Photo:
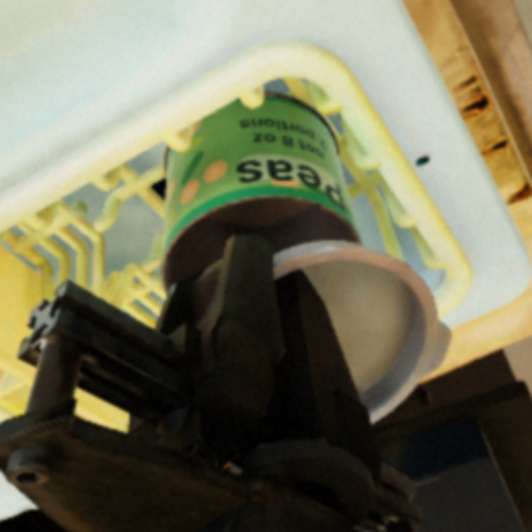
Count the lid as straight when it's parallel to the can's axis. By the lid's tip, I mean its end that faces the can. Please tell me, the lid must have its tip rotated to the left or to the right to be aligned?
To the right.
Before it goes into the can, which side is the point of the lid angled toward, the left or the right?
It's angled toward the left.
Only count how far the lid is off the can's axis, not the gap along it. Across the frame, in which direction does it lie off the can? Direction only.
right
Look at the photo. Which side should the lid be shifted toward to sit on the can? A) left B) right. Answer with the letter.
A
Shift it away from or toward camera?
Away
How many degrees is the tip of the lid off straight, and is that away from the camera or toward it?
12°, away from the camera
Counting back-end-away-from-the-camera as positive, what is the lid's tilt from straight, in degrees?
-12 degrees
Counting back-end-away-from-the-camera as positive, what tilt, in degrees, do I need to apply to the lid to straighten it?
12 degrees
